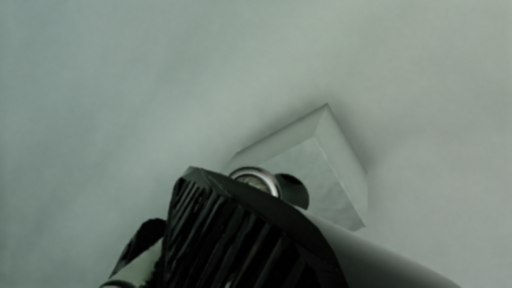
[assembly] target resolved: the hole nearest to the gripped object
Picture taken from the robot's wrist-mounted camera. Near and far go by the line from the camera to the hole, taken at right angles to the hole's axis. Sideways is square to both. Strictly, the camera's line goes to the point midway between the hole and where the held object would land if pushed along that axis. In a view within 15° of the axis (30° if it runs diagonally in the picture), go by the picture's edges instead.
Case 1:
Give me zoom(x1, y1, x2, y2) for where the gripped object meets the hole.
zoom(180, 80, 360, 260)
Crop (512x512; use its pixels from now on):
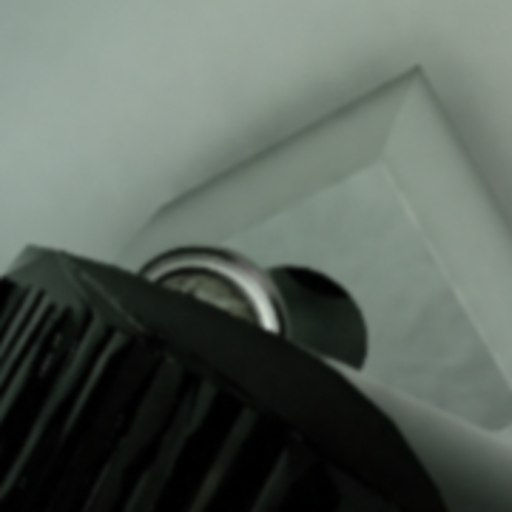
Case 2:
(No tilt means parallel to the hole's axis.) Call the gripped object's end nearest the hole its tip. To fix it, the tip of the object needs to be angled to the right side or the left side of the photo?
It needs to be angled to the left side.
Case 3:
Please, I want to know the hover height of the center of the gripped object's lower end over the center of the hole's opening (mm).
21 mm
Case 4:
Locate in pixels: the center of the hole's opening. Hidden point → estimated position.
[292, 336]
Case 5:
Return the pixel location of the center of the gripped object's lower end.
[208, 324]
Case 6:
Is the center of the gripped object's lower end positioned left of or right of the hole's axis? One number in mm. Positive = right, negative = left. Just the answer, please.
-8
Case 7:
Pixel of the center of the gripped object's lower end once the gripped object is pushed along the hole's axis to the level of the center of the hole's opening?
[257, 244]
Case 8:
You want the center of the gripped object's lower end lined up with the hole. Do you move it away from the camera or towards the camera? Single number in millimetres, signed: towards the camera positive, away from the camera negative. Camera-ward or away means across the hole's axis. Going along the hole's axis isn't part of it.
-7
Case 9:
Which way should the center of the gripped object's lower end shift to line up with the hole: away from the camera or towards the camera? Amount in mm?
Away, 7 mm
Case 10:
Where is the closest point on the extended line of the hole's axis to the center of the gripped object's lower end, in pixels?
[249, 431]
